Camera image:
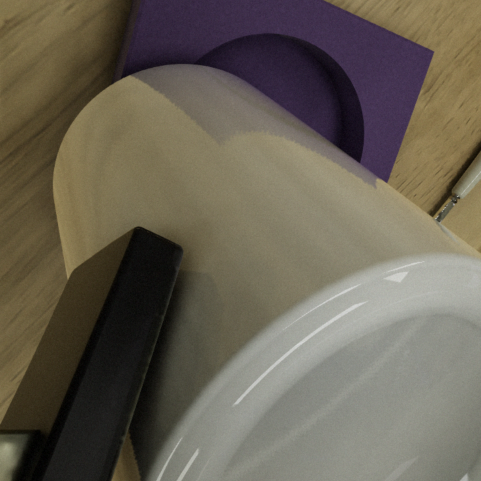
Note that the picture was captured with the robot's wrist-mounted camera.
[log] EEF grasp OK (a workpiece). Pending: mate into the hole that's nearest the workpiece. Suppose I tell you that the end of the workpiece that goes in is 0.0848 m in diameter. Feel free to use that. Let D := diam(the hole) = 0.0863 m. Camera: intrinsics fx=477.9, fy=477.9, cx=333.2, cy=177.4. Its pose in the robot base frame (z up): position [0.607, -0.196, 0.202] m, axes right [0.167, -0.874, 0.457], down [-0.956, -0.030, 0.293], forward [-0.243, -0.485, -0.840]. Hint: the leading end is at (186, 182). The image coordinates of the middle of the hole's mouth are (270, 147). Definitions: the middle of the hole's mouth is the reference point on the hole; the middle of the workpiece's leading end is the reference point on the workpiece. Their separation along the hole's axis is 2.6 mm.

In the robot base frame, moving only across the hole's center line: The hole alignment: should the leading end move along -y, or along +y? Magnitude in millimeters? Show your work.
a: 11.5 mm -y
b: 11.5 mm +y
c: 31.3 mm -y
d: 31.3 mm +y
Move right ≈ 33.5 mm, along [0.19, -0.98, 0.00]
Move toward the bottom of the picture ≈ -8.0 mm, along [-0.98, -0.19, 0.00]
y: 33.5 × -0.98 + -8.0 × -0.19 = -31.3 mm
=> c
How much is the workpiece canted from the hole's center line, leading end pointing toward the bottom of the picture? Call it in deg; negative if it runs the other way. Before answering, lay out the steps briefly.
Leading end at (186, 182)
50 mm back along its center line: (226, 241)
If it were straight, that would be at (222, 236)
The difference has a component of 5.8 px toward the bottom of the picture
At about 3.27 px/mm, that's 5.8 / 3.27 = 1.8 mm
Its back end leans asin(1.8 / 50) = 2° that way, so its leading end points toward the top of the picture
=> -2
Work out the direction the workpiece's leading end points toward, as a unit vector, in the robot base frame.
[0.03, 0.03, -1.00]
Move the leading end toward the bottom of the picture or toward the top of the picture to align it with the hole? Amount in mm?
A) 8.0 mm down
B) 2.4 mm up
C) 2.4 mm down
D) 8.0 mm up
D
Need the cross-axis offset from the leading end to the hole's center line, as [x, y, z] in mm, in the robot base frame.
[14.2, -31.4, 0.0]
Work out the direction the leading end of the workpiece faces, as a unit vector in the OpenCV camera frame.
[-0.47, -0.32, 0.82]
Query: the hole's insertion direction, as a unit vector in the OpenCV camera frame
[-0.46, -0.29, 0.84]
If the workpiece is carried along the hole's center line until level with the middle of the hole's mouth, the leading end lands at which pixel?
(185, 180)
